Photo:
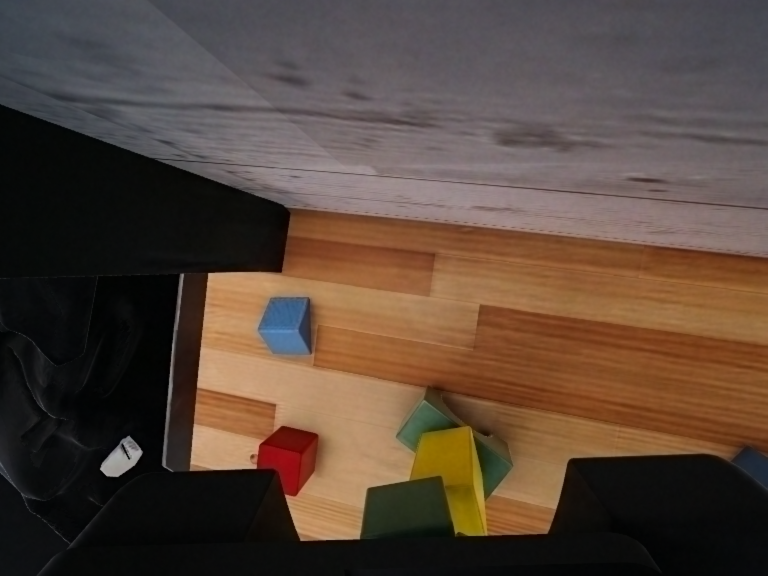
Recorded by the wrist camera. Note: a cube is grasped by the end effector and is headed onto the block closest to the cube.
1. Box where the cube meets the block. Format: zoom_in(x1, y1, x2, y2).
zoom_in(290, 336, 530, 576)
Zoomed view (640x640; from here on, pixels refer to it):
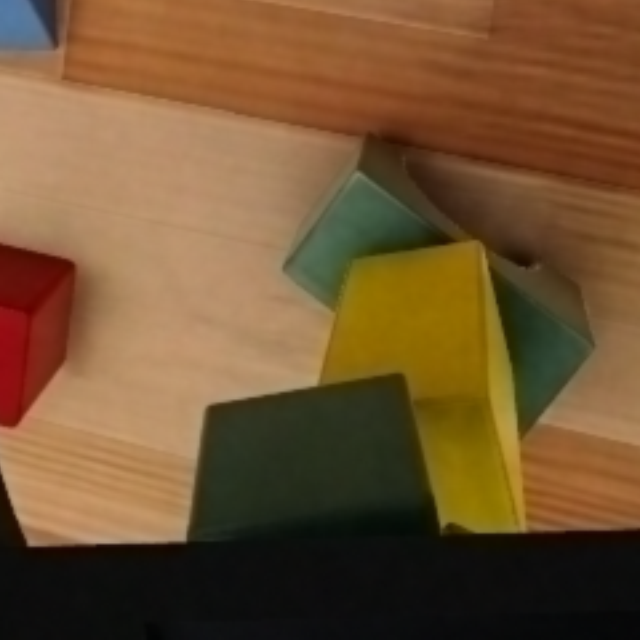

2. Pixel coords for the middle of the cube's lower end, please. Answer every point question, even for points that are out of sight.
[322, 483]

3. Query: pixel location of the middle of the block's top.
[416, 495]

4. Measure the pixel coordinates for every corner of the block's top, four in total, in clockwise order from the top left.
[306, 416], [487, 394], [531, 578], [347, 593]

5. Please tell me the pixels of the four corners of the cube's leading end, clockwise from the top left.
[202, 402], [405, 367], [442, 566], [240, 599]

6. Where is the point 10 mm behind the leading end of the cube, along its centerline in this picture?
[325, 530]

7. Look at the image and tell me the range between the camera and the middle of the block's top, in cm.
18.7 cm

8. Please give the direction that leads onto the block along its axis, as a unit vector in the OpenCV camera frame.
[0.21, -0.05, 0.98]

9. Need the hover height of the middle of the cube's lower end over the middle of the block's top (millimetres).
14.4

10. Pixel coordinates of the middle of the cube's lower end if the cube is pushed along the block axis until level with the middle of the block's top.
[335, 426]

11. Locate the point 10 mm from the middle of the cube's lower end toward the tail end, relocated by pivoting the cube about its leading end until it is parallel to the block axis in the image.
[312, 531]

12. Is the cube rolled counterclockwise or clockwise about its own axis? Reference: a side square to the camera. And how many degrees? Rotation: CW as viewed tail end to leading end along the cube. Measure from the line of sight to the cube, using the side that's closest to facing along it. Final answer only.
7° counterclockwise

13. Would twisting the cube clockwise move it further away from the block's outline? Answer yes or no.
Yes

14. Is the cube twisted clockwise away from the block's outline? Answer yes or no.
Yes

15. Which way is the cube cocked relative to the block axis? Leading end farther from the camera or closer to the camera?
farther

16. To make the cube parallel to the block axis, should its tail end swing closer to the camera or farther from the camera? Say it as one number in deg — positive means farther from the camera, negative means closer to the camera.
3

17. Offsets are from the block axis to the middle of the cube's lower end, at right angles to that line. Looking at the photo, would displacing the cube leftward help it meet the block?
No

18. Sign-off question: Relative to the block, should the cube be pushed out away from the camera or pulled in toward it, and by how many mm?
Out away from the camera, 7.8 mm

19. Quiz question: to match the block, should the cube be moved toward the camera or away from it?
Away from it

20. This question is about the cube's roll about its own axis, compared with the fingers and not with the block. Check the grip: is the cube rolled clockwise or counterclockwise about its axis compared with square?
counterclockwise

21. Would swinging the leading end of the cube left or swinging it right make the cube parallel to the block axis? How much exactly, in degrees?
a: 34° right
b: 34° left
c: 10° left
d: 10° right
d

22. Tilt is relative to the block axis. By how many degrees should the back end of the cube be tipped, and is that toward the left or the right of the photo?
10°, toward the left.

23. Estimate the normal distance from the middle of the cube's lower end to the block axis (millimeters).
15.8
